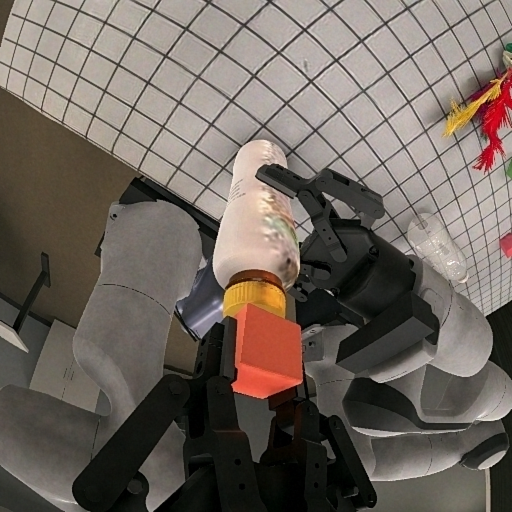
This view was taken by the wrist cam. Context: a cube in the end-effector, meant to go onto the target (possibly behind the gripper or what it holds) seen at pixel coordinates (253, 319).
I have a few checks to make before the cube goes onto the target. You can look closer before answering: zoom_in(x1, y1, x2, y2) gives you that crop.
zoom_in(160, 260, 330, 430)
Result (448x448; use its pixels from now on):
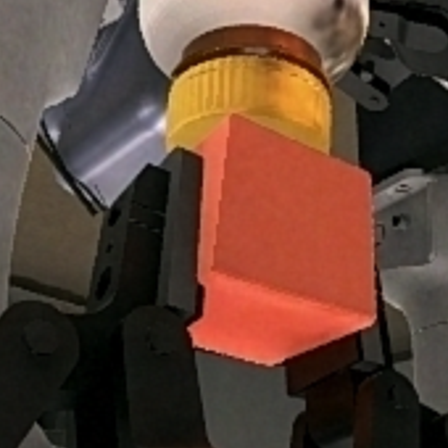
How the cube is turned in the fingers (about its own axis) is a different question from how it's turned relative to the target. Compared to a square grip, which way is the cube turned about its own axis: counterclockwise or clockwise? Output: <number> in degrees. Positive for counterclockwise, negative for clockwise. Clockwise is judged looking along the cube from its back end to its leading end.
+1
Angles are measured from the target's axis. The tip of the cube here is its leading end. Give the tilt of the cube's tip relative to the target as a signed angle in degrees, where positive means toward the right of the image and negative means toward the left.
+2°
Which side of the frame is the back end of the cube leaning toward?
Left
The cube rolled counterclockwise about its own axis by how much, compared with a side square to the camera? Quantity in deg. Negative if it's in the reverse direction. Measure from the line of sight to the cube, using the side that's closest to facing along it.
-31
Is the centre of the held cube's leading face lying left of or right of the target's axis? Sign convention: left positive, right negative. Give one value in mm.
-2.9
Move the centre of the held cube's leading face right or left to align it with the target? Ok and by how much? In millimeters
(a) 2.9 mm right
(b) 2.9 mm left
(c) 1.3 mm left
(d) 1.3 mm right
b
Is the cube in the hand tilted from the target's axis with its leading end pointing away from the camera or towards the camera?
Away
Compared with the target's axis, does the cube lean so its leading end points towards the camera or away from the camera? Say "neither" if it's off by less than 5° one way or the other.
Away
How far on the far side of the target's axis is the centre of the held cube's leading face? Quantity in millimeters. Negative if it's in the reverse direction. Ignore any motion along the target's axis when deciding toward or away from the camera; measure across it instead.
-4.9
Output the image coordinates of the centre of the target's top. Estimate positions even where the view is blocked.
(246,156)
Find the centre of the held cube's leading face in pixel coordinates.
(258,180)
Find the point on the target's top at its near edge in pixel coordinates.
(247,113)
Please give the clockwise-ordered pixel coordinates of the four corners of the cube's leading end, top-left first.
(151,185), (232,108), (373,171), (278,235)
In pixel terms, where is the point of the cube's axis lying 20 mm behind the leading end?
(252,261)
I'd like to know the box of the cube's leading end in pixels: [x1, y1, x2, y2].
[151, 108, 373, 235]
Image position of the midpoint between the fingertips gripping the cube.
(249,230)
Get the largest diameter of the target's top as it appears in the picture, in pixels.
161
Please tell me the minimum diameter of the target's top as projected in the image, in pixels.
76
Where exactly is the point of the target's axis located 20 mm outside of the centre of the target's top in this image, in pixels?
(242,235)
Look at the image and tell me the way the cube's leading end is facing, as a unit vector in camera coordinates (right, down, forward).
[0.07, -0.64, 0.77]
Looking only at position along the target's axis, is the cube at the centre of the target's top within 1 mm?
No
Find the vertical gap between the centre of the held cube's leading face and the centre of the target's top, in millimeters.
8.6
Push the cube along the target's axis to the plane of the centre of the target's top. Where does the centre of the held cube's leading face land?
(259,146)
